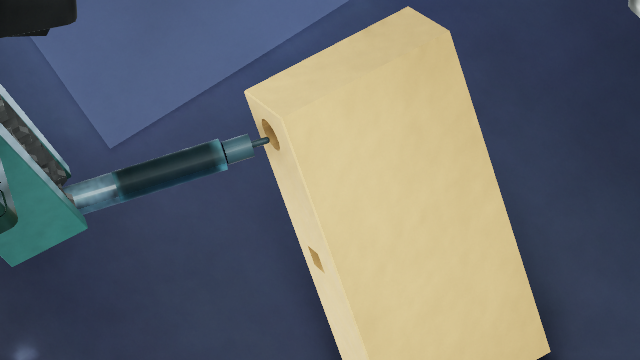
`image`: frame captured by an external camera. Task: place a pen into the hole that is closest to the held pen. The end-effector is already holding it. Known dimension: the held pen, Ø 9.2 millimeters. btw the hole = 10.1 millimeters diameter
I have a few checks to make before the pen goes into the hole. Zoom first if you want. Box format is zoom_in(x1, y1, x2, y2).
zoom_in(140, 80, 310, 250)
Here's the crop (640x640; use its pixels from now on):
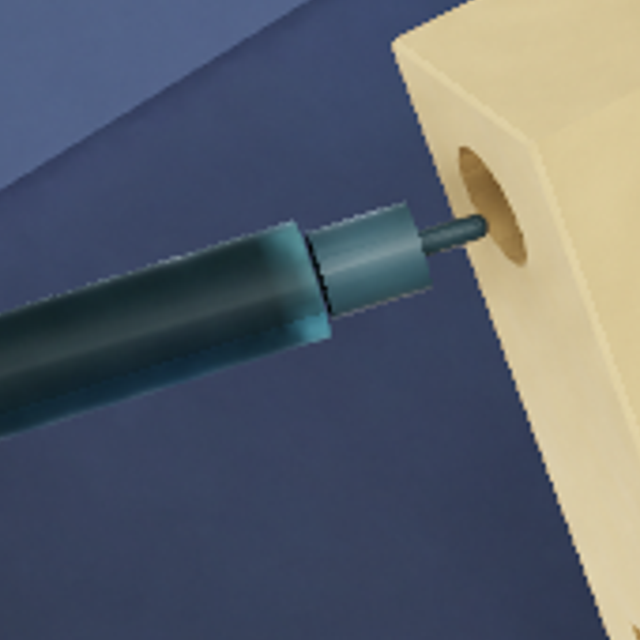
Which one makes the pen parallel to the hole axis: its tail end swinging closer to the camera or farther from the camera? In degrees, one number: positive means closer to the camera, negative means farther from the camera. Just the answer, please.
9
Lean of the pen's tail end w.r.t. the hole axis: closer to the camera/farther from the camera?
Farther
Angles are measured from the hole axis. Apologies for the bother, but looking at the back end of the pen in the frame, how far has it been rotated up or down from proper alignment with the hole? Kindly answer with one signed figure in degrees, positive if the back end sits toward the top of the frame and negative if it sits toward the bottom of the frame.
+10°
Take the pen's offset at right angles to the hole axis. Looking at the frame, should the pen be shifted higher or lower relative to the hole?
Higher
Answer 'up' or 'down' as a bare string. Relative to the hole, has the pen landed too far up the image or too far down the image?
down
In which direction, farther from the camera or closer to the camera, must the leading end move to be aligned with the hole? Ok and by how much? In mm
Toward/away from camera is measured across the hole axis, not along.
1.7 mm closer
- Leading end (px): (488, 222)
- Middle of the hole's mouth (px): (492, 206)
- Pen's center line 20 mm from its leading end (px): (234, 302)
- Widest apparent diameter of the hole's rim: 135 px
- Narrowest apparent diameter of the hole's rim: 33 px
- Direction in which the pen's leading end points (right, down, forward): [0.95, -0.30, 0.10]
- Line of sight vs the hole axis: 76°
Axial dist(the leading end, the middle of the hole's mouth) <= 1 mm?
Yes
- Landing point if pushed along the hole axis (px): (493, 220)
